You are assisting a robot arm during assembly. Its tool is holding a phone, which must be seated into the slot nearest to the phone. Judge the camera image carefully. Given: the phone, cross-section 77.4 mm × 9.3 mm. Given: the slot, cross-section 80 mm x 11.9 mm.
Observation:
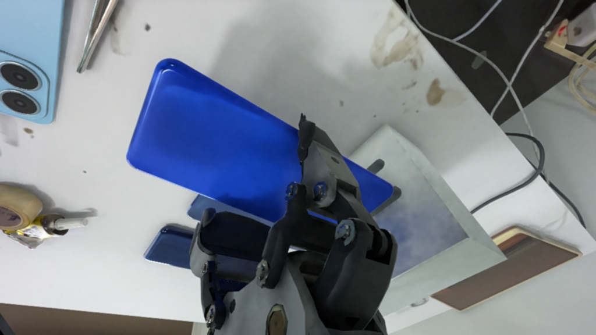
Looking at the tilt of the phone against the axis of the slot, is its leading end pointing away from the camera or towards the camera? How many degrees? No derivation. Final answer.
Towards, 6°
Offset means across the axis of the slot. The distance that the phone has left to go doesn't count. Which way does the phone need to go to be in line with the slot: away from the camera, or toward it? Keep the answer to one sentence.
It needs to go away from the camera.
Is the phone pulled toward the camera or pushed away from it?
pulled
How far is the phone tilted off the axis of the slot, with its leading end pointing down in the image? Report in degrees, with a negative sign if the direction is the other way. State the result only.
1
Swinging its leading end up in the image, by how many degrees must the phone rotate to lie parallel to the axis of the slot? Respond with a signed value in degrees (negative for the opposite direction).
1
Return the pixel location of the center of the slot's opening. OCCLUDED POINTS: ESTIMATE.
(361, 218)
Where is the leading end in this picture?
(361, 218)
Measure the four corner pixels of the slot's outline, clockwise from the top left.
(327, 236), (396, 182), (403, 194), (330, 248)
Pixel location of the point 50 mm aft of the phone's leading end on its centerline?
(310, 194)
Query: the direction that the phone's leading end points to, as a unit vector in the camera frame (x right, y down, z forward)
[0.82, 0.42, 0.39]
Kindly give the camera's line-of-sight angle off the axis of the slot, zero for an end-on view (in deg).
44°
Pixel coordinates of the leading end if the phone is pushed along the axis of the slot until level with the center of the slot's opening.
(364, 219)
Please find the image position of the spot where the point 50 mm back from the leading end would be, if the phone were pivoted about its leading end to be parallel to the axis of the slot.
(313, 197)
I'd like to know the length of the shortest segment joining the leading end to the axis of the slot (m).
0.0038 m
